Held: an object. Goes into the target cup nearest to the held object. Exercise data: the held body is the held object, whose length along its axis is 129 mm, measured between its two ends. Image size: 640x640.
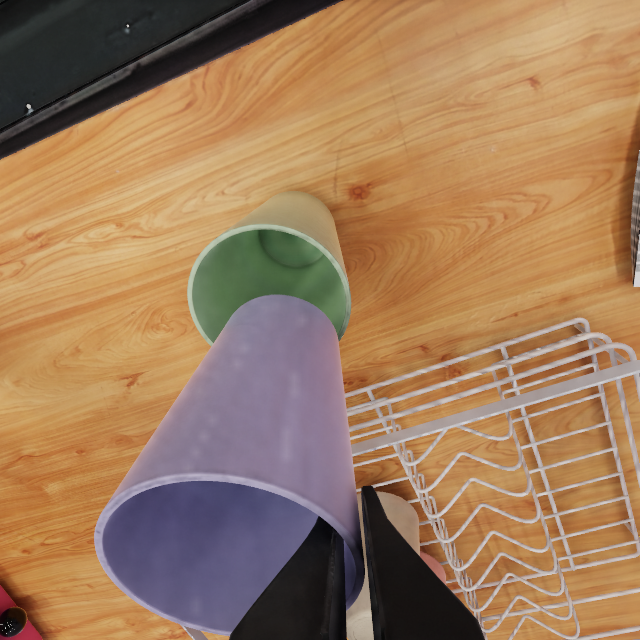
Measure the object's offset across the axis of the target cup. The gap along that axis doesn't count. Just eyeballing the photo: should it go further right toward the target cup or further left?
It should go further left.
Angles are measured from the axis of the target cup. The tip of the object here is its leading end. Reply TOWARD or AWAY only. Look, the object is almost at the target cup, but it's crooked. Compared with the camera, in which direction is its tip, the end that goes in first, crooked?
TOWARD
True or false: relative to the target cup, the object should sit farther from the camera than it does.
False
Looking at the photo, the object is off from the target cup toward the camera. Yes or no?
No
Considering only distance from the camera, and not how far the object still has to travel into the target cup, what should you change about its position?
Move it closer to the camera
